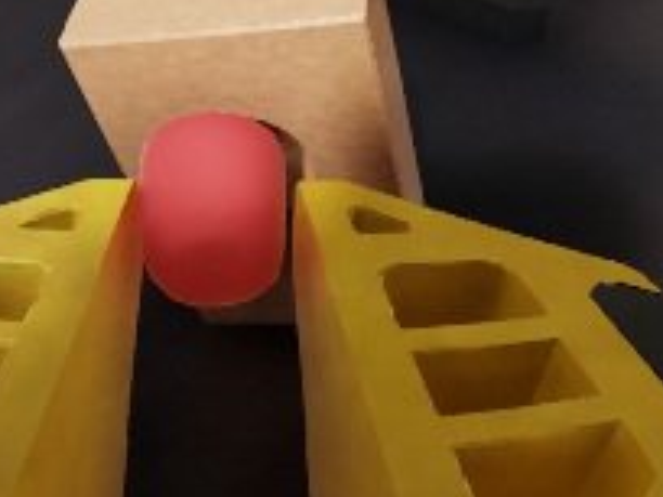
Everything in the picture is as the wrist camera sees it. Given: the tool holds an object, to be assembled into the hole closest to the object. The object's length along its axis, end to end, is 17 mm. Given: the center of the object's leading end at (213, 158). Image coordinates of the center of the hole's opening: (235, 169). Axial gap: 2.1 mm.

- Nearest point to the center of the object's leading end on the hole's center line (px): (232, 182)
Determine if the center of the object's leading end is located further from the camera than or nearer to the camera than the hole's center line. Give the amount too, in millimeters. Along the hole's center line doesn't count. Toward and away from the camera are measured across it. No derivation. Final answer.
3.7 mm nearer
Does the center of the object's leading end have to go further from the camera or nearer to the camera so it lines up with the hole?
Further
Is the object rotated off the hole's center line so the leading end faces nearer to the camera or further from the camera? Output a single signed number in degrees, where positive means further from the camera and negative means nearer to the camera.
5
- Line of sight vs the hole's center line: 52°
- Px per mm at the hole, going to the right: 8.5
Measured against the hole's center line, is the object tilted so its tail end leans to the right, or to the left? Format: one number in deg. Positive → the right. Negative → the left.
9
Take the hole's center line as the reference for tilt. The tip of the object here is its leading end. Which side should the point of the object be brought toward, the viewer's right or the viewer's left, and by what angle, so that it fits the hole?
The viewer's right, 9°
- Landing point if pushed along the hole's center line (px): (216, 145)
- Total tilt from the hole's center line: 10°
